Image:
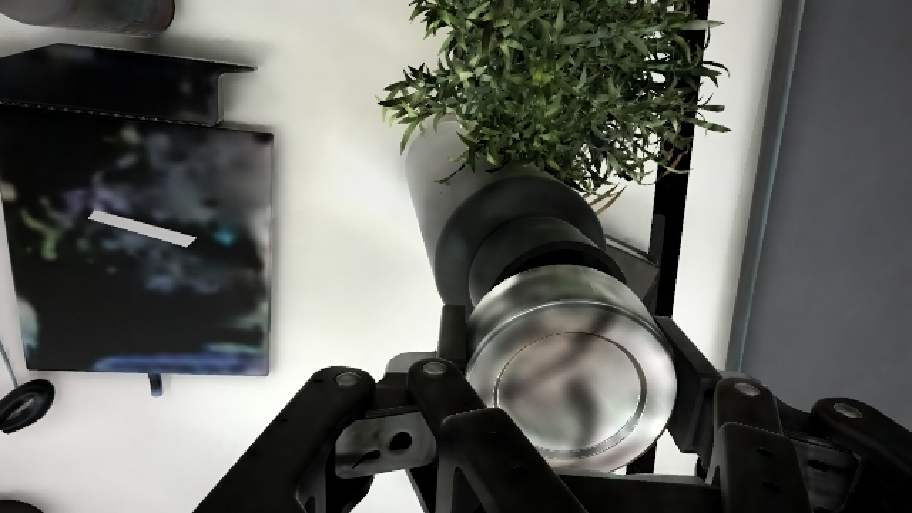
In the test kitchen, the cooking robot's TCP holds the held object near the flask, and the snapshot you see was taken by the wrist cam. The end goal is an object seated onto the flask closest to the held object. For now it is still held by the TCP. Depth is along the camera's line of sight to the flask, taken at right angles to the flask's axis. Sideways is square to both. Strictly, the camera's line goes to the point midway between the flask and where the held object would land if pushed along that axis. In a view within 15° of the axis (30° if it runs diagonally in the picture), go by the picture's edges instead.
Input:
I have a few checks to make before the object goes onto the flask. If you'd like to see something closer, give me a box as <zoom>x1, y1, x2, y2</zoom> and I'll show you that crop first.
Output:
<zoom>420, 190, 740, 510</zoom>
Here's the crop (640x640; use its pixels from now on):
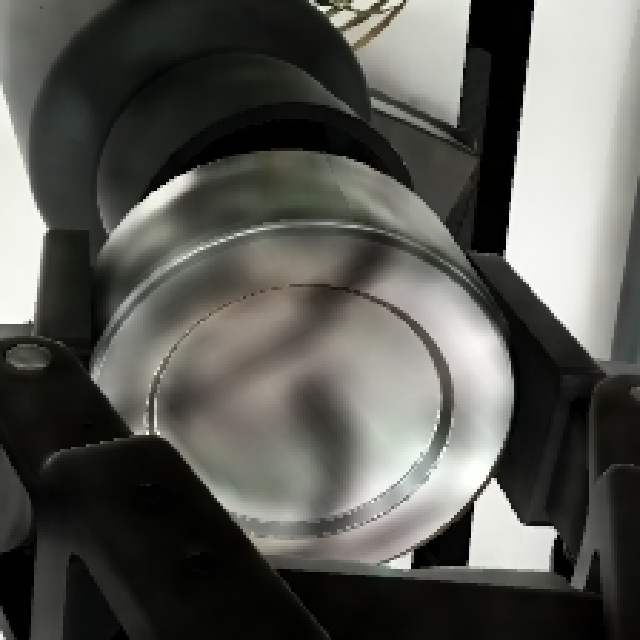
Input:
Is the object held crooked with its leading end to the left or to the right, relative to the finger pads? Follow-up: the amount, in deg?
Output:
0°
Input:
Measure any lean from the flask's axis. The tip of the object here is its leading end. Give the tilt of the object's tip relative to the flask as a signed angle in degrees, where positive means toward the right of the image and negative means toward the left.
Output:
+9°
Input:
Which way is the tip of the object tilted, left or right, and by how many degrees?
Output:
Right, 9 degrees
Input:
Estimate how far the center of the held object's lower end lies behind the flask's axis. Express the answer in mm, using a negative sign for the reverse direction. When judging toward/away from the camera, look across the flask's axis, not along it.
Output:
0.1
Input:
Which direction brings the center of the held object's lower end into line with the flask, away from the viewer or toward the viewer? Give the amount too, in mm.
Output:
Toward, 0.1 mm
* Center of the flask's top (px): x=276, y=245
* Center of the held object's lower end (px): x=272, y=325
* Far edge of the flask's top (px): x=346, y=349
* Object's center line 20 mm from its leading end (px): x=296, y=406
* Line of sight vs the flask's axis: 32°
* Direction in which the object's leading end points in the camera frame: [0.02, -0.37, 0.93]
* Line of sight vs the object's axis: 33°
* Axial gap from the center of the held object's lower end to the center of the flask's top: 17.4 mm
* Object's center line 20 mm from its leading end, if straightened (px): x=321, y=401
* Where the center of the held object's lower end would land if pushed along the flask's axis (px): x=238, y=271
